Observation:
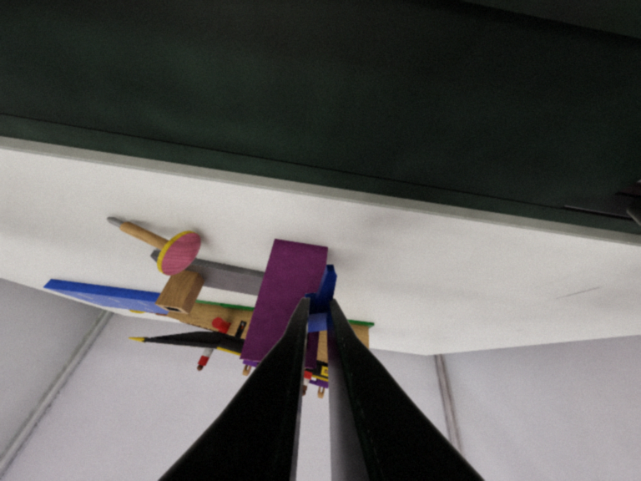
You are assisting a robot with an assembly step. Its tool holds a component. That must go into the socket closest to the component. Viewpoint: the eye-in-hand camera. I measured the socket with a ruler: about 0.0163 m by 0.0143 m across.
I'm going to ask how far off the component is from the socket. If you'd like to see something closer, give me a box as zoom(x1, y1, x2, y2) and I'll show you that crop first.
zoom(250, 290, 360, 400)
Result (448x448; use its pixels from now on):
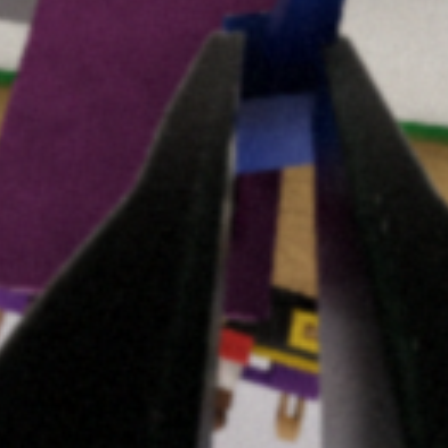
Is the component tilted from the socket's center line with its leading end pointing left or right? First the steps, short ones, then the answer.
Leading end at (273,129)
30 mm back along its center line: (280,40)
If it were straight, that would be at (298,81)
The difference has a component of 18.0 px left
At about 7.9 px/mm, that's 18.0 / 7.9 = 2.3 mm
Its tail end leans asin(2.3 / 30) = 4° that way, so its leading end points right
=> right
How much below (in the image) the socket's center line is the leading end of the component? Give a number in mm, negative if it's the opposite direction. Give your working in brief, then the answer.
Leading end at (273,129), socket at (199,184)
Gap along the axis ≈ 10.6 mm
Pushed straight in, it lands at (266,141)
Its miss has a component of 44.0 px up in the image
Scale that way ≈ 6.62 px/mm
Offset = 44.0 / 6.62 = 6.6 mm
=> -6.6
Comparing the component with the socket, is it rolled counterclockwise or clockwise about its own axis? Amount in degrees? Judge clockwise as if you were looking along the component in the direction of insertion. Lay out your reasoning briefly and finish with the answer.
Across its leading end, its midline runs from (228,134) to (317,123)
Matched to the socket, that would run from (228,124) to (318,134)
So it's rolled about 13° counterclockwise
=> 13 degrees counterclockwise
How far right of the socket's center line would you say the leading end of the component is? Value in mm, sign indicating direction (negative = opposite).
10.7
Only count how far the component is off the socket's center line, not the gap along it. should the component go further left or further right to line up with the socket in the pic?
further left
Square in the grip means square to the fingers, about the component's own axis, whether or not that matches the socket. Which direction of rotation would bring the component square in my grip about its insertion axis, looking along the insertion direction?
Clockwise
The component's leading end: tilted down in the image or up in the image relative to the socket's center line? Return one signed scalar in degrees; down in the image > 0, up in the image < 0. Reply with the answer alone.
10
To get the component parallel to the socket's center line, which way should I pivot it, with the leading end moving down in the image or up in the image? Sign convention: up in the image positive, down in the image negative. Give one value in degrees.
10
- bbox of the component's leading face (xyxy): [225, 86, 324, 175]
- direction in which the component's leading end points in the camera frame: [-0.04, 0.69, 0.73]
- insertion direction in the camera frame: [-0.12, 0.55, 0.83]
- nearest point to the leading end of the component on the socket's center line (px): (201,174)
